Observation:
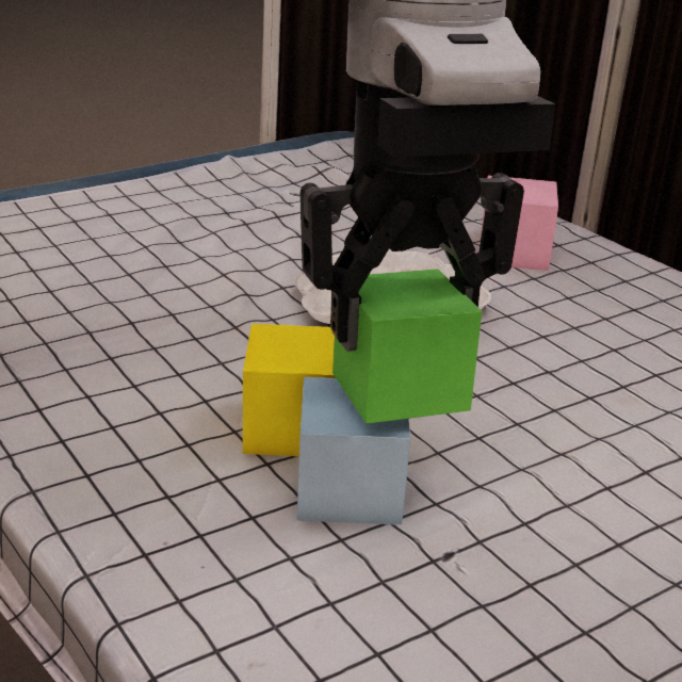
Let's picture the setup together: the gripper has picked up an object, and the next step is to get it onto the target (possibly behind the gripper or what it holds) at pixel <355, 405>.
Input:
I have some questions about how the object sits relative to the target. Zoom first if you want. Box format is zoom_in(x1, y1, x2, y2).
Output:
zoom_in(240, 210, 580, 550)
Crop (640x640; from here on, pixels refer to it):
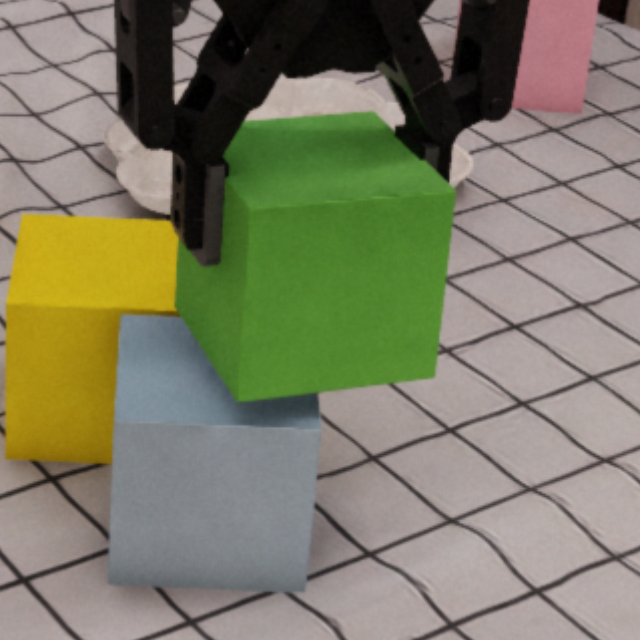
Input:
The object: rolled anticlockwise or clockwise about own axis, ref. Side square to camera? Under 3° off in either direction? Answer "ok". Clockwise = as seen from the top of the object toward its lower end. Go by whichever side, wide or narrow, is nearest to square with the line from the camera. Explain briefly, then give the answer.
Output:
Across its lower end, its midline runs from (203, 353) to (395, 332)
Square to the camera, that would run from (198, 334) to (403, 351)
So it's rolled about 23° anticlockwise
Answer: Anticlockwise
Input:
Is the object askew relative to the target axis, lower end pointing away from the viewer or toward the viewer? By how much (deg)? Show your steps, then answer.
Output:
Lower end at (300, 342)
50 mm back along its center line: (311, 213)
If it were straight, that would be at (311, 216)
The difference has a component of 3.8 px away from the viewer
At about 1.38 px/mm, that's 3.8 / 1.38 = 2.8 mm
Its top leans asin(2.8 / 50) = 3° that way, so its lower end points toward the viewer
Answer: Toward, 3°
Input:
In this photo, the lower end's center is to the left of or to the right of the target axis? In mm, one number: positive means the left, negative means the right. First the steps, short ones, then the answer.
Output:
Lower end at (300, 342), target at (217, 368)
Gap along the axis ≈ 8.6 mm
Pushed straight on, it lands at (299, 363)
Its miss has a component of 81.4 px to the right
Scale that way ≈ 2.86 px/mm
Offset = 81.4 / 2.86 = 28.5 mm
Answer: -28.5
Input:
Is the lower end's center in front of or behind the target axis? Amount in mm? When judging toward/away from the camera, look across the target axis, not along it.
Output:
Behind, 7.3 mm
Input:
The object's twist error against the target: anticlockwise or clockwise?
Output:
The twist error is anticlockwise.
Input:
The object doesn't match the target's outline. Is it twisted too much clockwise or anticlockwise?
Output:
anticlockwise
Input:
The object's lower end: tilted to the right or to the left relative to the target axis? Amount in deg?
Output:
0°
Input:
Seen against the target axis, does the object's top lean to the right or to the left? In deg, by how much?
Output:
0°
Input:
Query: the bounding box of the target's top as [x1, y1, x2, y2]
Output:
[112, 312, 322, 429]
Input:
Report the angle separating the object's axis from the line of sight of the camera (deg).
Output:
62°
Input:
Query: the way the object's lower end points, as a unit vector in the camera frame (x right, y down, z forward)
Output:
[-0.05, 0.90, 0.43]
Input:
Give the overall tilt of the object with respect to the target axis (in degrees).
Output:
3°
